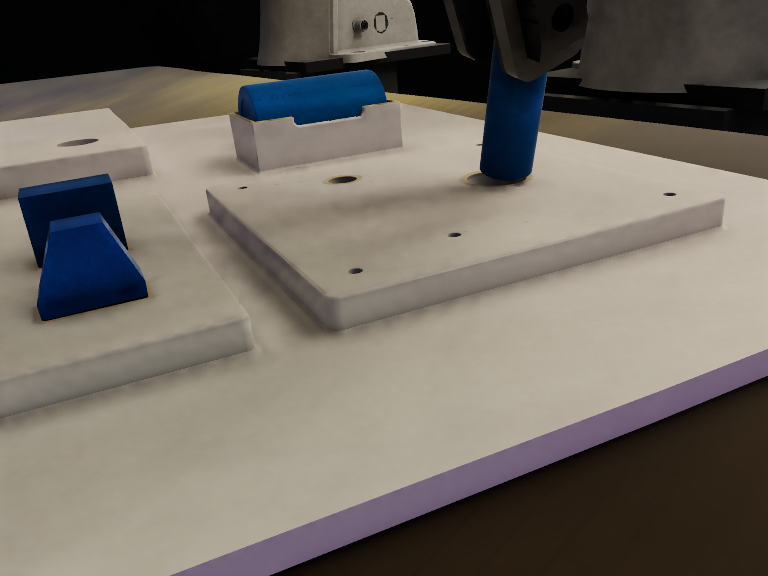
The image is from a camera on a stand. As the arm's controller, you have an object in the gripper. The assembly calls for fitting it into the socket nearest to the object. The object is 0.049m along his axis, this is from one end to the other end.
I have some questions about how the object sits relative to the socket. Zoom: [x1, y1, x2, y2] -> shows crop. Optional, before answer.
[410, 40, 610, 240]
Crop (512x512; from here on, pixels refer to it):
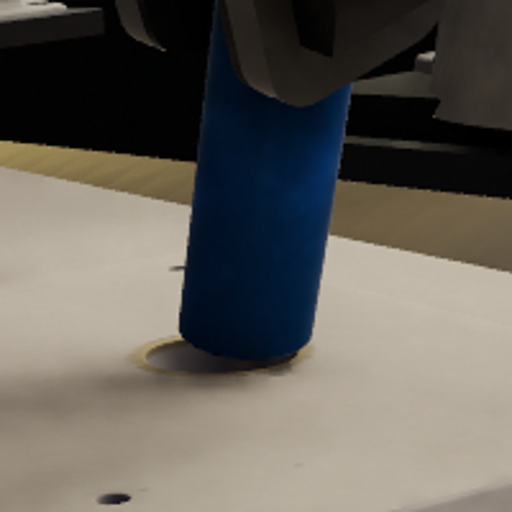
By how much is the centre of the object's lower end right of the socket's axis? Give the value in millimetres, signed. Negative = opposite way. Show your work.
Leading end at [244, 335], socket at [220, 352]
Gap along the axis ≈ 2.8 mm
Pushed straight in, it lands at [244, 359]
Its miss has a component of 23.8 px right
Scale that way ≈ 8.62 px/mm
Offset = 23.8 / 8.62 = 2.8 mm
So: 2.8
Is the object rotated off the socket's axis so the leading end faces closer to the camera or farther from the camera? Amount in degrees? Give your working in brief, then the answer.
If it were straight, the object would be seen about 76° from end-on
It's seen about 67° from end-on
Its upper end leans 76 - 67 = 9° closer to the camera, so its leading end points farther from the camera
So: farther, 9°
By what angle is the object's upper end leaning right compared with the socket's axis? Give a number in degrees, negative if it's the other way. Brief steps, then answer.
Leading end at [244, 335]
20 mm back along its center line: [266, 166]
If it were straight, that would be at [242, 159]
The difference has a component of 23.4 px right
At about 9.18 px/mm, that's 23.4 / 9.18 = 2.5 mm
Its upper end leans asin(2.5 / 20) = 7° that way, so its leading end points left
So: 7
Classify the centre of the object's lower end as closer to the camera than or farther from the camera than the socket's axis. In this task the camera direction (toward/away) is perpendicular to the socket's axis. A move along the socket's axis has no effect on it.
closer
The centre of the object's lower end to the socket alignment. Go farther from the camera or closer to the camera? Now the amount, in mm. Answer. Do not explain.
farther, 3.4 mm
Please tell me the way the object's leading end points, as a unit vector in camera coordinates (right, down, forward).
[-0.03, 0.84, 0.55]
